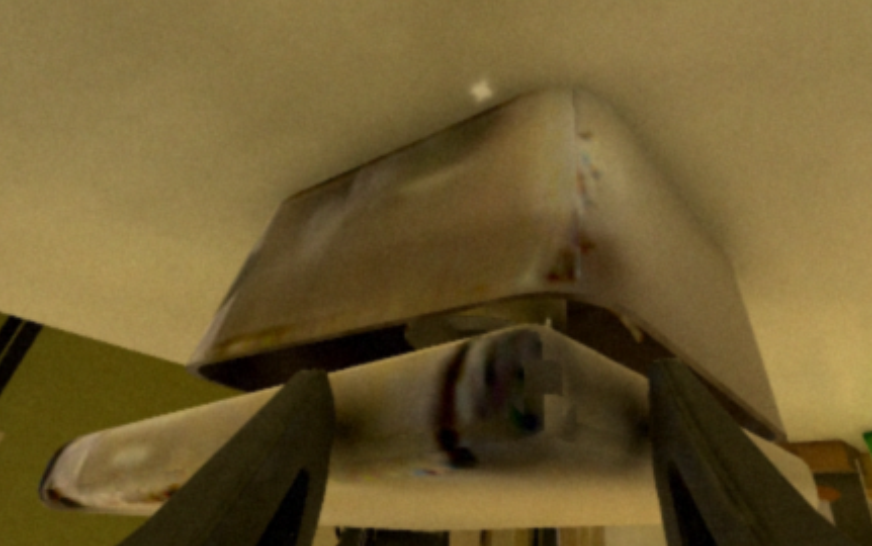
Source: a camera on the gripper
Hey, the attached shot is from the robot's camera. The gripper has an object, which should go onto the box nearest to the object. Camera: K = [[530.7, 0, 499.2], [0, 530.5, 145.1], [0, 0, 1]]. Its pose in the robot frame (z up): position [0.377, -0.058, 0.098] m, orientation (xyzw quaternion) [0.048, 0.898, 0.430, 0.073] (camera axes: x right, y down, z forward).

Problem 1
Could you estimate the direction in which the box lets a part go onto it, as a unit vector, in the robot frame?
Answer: [0.00, 0.00, -1.00]
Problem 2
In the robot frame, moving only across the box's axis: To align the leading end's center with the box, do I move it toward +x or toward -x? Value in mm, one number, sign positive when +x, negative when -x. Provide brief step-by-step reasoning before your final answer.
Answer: Move to the right ≈ 10.8 mm, along [-0.98, 0.21, 0.00]
Move further from the camera ≈ 11.8 mm, along [0.21, 0.98, 0.00]
x: 10.8 × -0.98 + 11.8 × 0.21 = -8.1 mm
Final answer: -8.1
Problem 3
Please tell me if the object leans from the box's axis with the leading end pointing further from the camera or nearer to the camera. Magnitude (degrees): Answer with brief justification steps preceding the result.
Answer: If it were straight, the object would be seen about 81° from end-on
It's seen about 81° from end-on
Its rear end leans 81 - 81 = 0°
Final answer: 0°
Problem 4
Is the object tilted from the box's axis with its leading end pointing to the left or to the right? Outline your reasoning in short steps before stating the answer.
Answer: Leading end at (456, 444)
20 mm back along its center line: (453, 512)
If it were straight, that would be at (448, 511)
The difference has a component of 5.1 px to the right
At about 2.98 px/mm, that's 5.1 / 2.98 = 1.7 mm
Its rear end leans asin(1.7 / 20) = 5° that way, so its leading end points to the left
Final answer: left
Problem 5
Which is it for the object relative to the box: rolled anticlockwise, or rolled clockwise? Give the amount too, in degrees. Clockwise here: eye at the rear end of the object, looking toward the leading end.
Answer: 0°
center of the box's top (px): (489, 408)
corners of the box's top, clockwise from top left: (164, 367), (592, 279), (801, 446), (452, 454)
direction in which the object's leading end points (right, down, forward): [0.00, -0.79, 0.62]
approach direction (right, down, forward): [0.09, -0.78, 0.62]
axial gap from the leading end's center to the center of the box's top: 15.6 mm
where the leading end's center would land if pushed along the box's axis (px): (462, 397)
